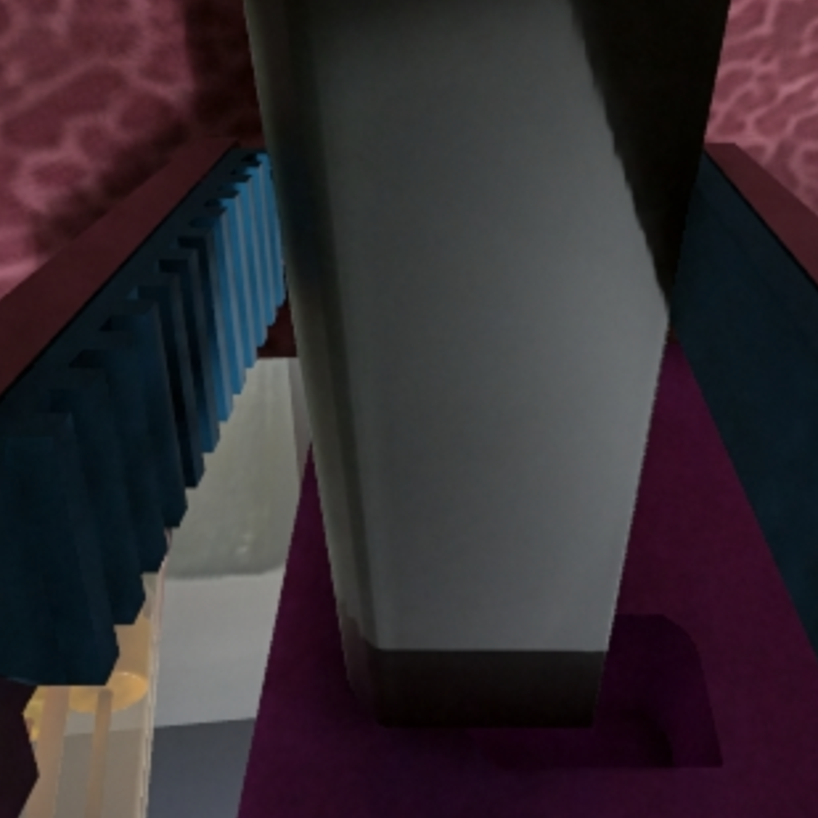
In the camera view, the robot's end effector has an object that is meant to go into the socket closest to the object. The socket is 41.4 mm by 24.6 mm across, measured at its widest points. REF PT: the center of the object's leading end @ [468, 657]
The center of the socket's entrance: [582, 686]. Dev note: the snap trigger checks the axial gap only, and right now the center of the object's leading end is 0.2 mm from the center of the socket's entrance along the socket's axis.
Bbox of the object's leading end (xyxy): [348, 594, 592, 730]
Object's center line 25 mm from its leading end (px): [469, 573]
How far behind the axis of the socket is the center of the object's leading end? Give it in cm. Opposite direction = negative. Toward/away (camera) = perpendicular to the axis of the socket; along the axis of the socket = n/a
0.25
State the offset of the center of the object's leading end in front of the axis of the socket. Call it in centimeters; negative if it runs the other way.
-0.25
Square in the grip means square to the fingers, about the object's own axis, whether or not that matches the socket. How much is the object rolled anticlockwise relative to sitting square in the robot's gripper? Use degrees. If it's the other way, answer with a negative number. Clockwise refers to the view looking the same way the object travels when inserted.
0
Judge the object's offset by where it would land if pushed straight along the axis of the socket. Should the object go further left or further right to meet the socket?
right
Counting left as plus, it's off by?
19.3 mm
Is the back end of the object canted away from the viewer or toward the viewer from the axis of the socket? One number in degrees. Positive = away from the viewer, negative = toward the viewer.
0
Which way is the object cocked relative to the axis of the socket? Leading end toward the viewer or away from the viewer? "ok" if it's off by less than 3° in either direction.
ok
